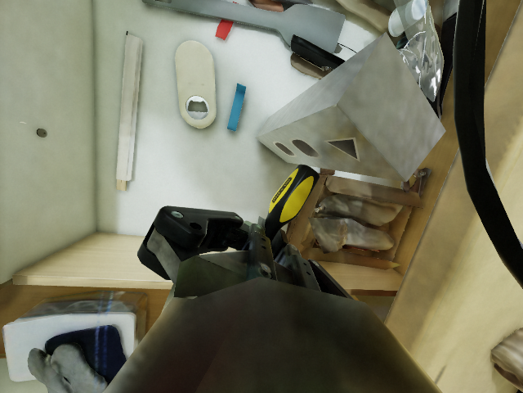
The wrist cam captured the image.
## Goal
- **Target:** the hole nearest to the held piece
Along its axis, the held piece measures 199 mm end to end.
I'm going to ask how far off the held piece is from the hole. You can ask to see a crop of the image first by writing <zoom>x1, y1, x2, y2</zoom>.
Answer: <zoom>230, 100, 380, 250</zoom>
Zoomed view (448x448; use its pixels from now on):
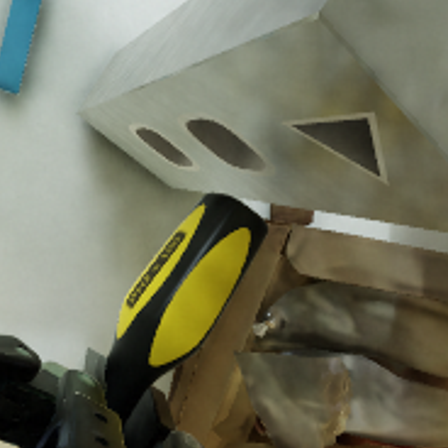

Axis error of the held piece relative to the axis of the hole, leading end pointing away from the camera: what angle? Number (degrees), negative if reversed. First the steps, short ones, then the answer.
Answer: If it were straight, the held piece would be seen about 78° from end-on
It's seen about 78° from end-on
Its back end leans 78 - 78 = 0°
=> 0

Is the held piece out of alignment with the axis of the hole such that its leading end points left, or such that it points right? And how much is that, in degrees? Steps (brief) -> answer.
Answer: Leading end at [241, 205]
50 mm back along its center line: [155, 331]
If it were straight, that would be at [154, 330]
The difference has a component of 1.7 px right
At about 3.0 px/mm, that's 1.7 / 3.0 = 0.6 mm
Its back end leans asin(0.6 / 50) = 1° that way, so its leading end points left
=> 1 degree left

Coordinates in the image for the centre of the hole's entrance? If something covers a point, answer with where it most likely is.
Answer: [224, 145]

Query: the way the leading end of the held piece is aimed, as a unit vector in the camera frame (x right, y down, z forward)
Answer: [0.55, -0.83, -0.10]

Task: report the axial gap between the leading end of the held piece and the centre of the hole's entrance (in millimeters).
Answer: 12.4

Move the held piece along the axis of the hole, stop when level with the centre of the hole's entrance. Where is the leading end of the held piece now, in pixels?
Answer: [263, 173]

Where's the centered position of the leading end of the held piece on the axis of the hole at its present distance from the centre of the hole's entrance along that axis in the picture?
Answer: [202, 178]

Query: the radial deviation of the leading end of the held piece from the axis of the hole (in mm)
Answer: 15.5
